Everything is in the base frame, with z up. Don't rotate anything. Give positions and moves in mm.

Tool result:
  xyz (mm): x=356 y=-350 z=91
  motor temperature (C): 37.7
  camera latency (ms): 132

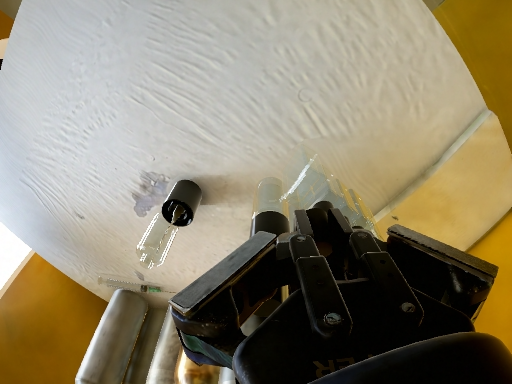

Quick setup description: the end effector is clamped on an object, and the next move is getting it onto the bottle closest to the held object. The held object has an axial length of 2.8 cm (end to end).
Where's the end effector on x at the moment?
356
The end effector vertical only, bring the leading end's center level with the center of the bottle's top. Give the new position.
x=356 y=-350 z=71
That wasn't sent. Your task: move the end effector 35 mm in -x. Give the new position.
x=321 y=-350 z=91
